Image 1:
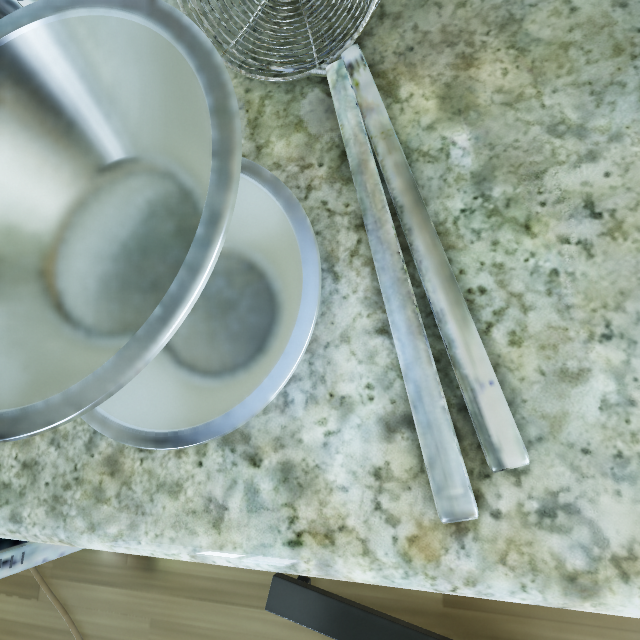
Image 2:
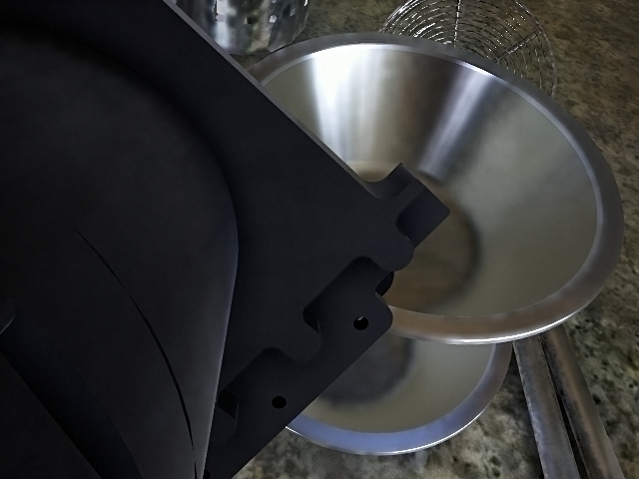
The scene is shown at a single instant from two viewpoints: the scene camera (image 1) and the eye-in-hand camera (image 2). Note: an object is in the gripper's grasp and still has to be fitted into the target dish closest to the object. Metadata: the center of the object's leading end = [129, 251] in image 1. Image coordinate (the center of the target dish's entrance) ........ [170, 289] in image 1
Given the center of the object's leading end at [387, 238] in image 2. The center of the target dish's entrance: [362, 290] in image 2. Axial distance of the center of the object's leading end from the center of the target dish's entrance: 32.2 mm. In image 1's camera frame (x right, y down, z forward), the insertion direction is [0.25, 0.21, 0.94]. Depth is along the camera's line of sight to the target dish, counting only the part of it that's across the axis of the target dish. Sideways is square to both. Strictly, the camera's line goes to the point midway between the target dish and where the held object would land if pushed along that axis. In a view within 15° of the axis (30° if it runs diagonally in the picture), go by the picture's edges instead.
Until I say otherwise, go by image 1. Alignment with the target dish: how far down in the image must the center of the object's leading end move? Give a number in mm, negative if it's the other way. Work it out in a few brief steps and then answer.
Leading end at [129, 251], target dish at [170, 289]
Gap along the axis ≈ 32.2 mm
Pushed straight in, it lands at [174, 276]
Its miss has a component of 14.0 px up in the image
Scale that way ≈ 2.2 px/mm
Offset = 14.0 / 2.2 = 6.4 mm
So: 6.4

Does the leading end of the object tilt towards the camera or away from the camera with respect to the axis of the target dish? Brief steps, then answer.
If it were straight, the object would be seen about 43° from end-on
It's seen about 44° from end-on
Its rear end leans 44 - 43 = 1° away from the camera, so its leading end points towards the camera
So: towards
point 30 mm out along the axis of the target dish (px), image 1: [127, 268]
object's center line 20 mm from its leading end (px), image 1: [90, 231]
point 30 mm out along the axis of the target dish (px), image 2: [379, 252]
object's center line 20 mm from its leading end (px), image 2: [400, 206]
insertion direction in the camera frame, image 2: [-0.17, 0.59, 0.79]
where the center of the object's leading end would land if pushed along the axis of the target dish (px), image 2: [368, 280]

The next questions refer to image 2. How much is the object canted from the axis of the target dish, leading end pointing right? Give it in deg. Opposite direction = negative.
2

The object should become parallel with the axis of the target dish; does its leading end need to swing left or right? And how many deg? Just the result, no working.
2° left
